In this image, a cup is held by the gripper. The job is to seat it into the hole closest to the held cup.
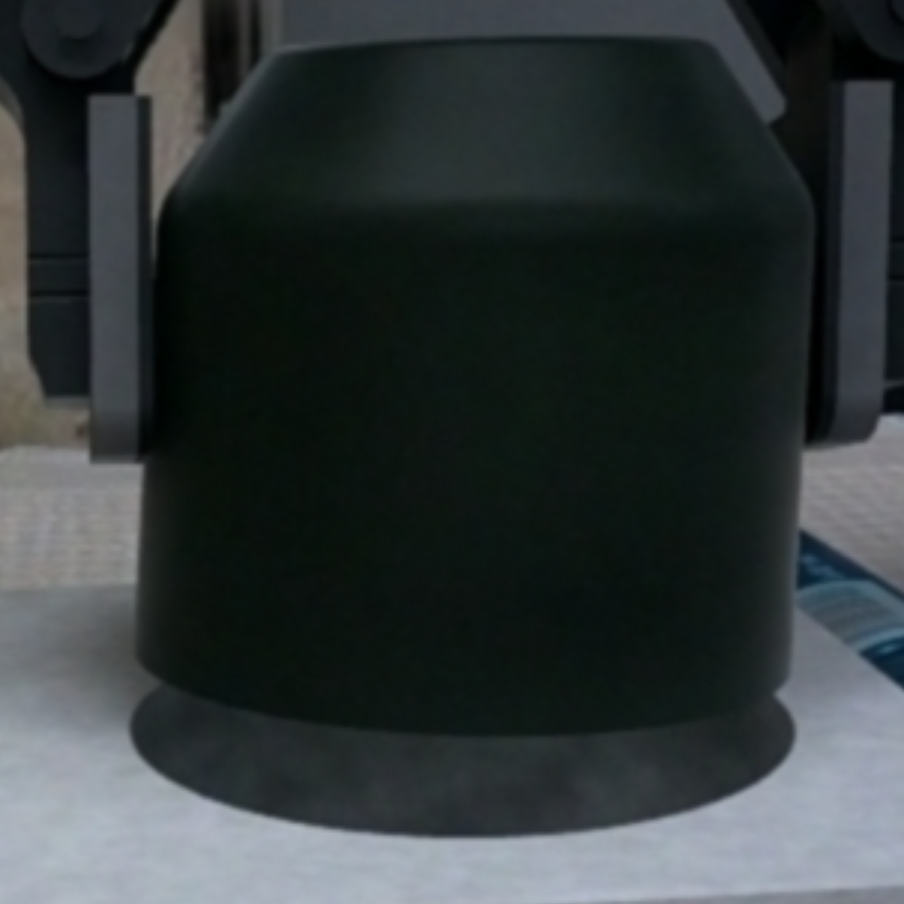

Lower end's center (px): x=452, y=647
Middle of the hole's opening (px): x=452, y=715
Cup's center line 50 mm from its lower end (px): x=477, y=205
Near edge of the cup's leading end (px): x=451, y=737
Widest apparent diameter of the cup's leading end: 659 px
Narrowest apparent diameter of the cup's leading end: 157 px
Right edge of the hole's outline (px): x=792, y=718
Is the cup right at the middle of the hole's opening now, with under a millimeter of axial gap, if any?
No
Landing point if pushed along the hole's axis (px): x=451, y=711
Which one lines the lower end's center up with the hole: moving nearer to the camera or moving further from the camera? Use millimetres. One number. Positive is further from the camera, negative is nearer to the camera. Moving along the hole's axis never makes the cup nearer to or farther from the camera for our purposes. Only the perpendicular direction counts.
-1.5
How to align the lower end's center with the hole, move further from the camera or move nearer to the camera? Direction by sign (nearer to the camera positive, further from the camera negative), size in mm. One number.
1.5
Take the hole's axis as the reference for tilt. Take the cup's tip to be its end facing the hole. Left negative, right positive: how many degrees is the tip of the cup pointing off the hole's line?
-2°
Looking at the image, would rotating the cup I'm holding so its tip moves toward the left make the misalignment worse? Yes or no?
Yes
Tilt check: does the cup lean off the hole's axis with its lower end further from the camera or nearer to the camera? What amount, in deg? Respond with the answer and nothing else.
Nearer, 3°
